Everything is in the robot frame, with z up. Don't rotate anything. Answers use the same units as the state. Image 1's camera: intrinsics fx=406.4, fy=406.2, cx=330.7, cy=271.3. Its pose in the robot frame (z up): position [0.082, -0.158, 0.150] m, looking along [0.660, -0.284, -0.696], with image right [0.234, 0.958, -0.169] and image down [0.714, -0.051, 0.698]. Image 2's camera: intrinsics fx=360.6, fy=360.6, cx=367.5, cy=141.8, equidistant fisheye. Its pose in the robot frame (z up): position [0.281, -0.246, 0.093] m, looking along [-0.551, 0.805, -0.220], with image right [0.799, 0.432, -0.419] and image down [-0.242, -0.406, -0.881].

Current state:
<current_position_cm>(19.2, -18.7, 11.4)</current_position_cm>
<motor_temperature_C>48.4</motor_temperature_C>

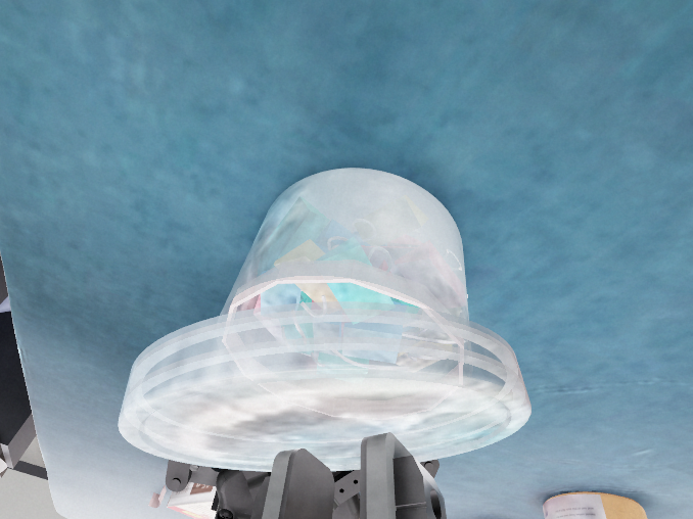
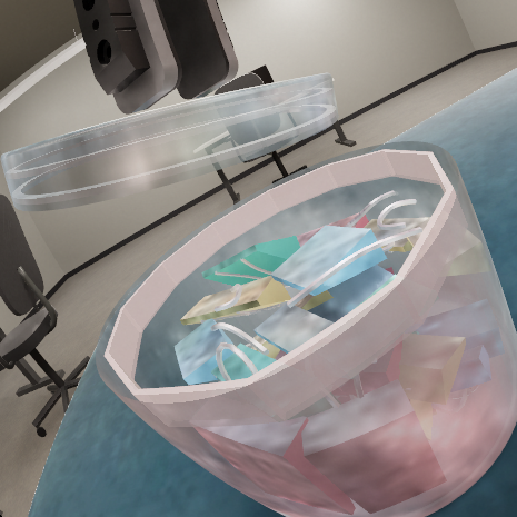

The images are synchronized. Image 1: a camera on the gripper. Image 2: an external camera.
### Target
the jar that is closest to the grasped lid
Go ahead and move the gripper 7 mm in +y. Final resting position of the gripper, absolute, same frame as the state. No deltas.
(19.2, -18.0, 11.4)
